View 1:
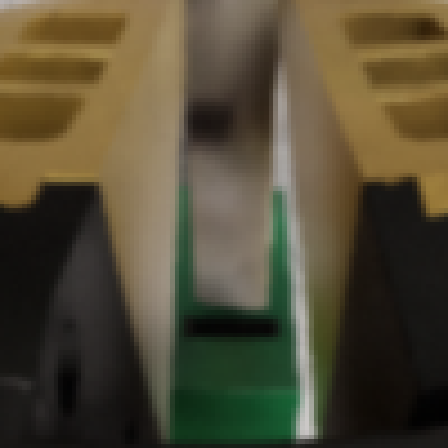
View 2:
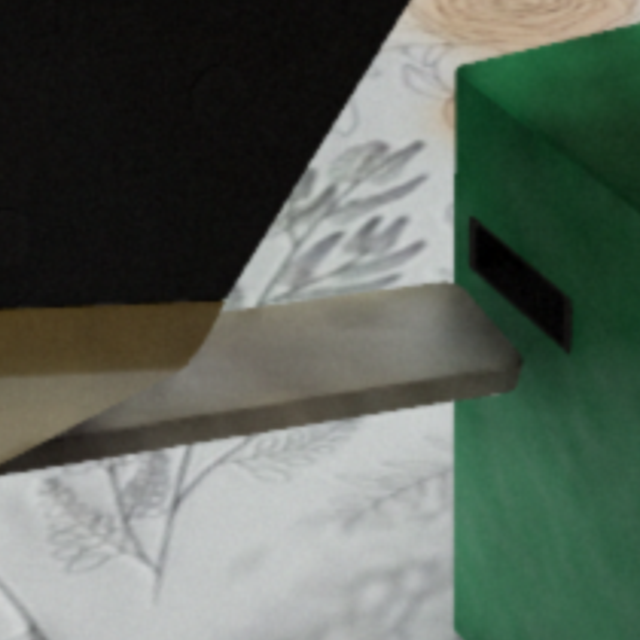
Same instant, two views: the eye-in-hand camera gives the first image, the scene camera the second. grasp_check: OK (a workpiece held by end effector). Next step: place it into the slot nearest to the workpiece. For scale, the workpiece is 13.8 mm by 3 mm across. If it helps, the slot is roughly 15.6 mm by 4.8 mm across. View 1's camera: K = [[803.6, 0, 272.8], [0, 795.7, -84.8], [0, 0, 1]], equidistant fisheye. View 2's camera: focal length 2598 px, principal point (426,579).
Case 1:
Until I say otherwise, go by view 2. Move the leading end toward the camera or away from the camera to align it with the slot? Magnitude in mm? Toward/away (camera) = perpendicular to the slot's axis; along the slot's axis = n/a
toward, 2.5 mm

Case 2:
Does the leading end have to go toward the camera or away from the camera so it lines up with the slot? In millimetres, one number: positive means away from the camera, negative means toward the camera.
-2.5

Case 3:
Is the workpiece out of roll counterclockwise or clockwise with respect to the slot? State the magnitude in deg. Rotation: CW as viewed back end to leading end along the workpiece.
clockwise, 9°

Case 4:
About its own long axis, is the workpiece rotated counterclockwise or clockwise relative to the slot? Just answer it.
clockwise

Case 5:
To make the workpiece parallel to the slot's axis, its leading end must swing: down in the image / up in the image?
up

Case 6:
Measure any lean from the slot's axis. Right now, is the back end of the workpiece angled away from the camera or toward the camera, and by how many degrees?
Toward the camera, 6 degrees

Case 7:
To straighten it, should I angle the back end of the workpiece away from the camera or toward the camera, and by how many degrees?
Away from the camera, 6 degrees

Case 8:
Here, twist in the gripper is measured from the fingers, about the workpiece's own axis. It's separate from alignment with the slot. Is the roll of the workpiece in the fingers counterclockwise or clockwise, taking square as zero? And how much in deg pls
clockwise, 10°

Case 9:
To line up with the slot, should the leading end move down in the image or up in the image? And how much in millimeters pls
up, 3.6 mm

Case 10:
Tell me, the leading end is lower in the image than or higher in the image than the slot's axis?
lower
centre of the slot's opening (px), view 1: (231,327)
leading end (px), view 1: (231,301)
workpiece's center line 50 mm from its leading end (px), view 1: (230,103)
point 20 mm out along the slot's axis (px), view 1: (232,251)
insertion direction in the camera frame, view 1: [-0.04, 0.96, 0.28]
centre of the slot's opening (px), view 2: (519,283)
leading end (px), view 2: (490,333)
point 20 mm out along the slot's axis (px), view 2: (319,338)
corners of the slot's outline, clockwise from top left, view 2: (476,223), (564,297), (563,345), (476,269)
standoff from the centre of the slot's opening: 2.8 mm
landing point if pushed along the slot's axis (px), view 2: (517,325)
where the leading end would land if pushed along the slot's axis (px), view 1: (231,311)

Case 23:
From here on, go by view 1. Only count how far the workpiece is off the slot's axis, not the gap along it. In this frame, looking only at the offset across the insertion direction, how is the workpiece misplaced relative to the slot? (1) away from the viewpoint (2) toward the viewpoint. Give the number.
1

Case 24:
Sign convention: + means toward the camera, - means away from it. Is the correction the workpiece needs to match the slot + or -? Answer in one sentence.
The correction is +.
